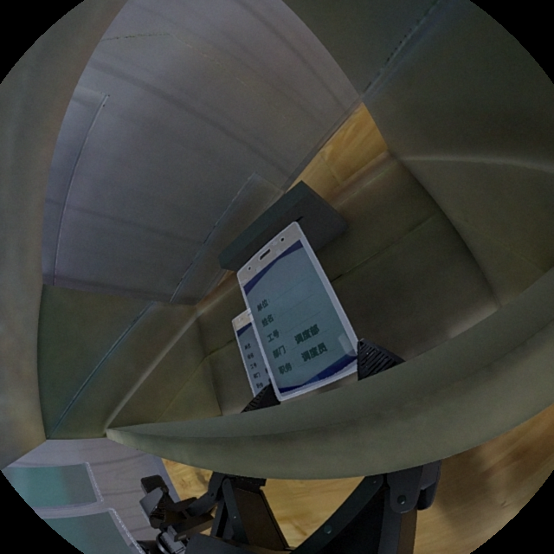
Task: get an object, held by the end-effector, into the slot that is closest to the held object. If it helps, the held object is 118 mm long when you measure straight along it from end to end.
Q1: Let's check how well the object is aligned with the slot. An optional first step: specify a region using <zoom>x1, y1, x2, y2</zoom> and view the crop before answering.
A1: <zoom>130, 140, 410, 420</zoom>
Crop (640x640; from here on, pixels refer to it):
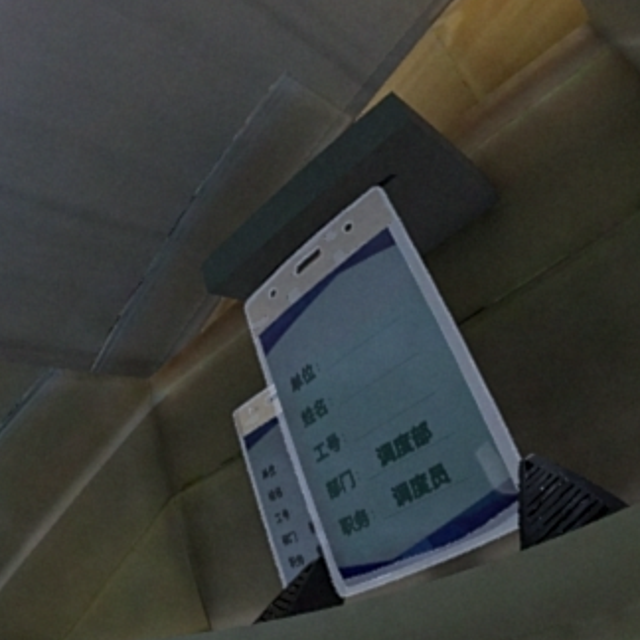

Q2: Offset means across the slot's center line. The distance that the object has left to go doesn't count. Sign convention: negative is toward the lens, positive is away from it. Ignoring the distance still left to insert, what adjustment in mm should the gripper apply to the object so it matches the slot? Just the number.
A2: 9

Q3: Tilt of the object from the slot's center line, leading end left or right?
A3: Left

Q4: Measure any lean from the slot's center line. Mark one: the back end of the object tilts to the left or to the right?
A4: right

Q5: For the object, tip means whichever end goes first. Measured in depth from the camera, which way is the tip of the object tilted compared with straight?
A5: Away from the camera

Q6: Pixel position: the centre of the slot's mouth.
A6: (321, 231)

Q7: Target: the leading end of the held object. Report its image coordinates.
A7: (303, 247)

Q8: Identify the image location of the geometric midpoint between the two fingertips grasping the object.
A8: (424, 496)

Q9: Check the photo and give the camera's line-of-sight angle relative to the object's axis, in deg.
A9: 53

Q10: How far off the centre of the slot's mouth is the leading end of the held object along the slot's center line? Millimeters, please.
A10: 10 mm

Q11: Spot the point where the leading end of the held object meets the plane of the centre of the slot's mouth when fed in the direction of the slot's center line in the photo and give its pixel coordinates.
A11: (296, 226)

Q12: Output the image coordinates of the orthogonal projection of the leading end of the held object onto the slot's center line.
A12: (329, 252)
